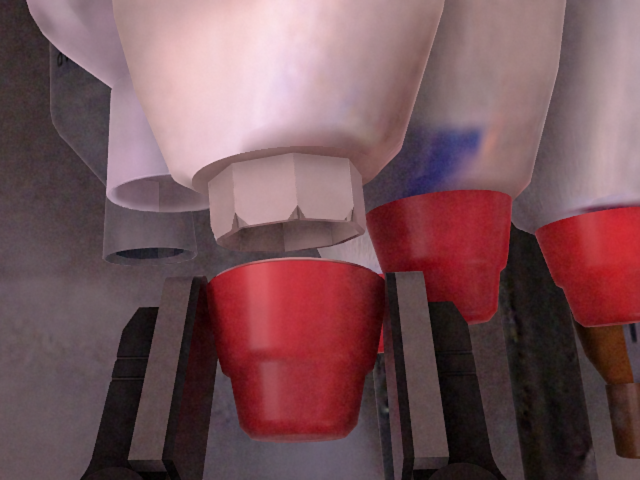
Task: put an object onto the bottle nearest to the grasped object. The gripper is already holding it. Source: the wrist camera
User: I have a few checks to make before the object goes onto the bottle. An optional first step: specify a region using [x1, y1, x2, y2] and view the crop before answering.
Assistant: [40, 140, 380, 480]
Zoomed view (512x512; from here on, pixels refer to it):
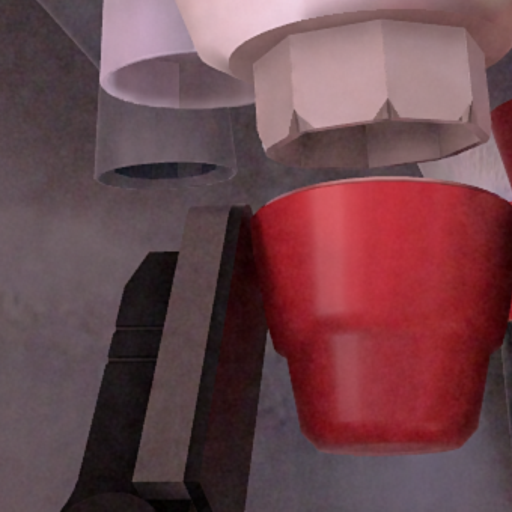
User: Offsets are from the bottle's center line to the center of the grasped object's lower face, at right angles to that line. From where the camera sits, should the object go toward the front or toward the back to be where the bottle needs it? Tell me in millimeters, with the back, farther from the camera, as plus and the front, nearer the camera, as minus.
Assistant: -7.7 mm
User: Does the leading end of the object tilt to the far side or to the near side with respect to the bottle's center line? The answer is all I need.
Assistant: Far side
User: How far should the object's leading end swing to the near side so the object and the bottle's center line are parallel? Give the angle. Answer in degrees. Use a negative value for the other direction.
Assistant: 10
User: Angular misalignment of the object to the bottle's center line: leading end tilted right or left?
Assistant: Right
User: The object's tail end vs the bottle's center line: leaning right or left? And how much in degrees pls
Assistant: Left, 4 degrees
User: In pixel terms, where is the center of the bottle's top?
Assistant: [378, 146]
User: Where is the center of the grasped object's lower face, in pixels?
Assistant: [386, 221]
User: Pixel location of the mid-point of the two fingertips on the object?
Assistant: [387, 283]
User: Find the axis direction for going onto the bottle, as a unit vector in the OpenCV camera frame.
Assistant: [-0.09, -0.97, 0.21]
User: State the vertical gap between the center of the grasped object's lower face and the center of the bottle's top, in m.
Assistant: 0.0082 m
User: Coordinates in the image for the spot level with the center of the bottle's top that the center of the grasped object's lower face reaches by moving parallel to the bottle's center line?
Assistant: [381, 159]
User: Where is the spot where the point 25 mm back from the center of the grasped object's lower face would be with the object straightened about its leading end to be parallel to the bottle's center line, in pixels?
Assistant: [403, 422]
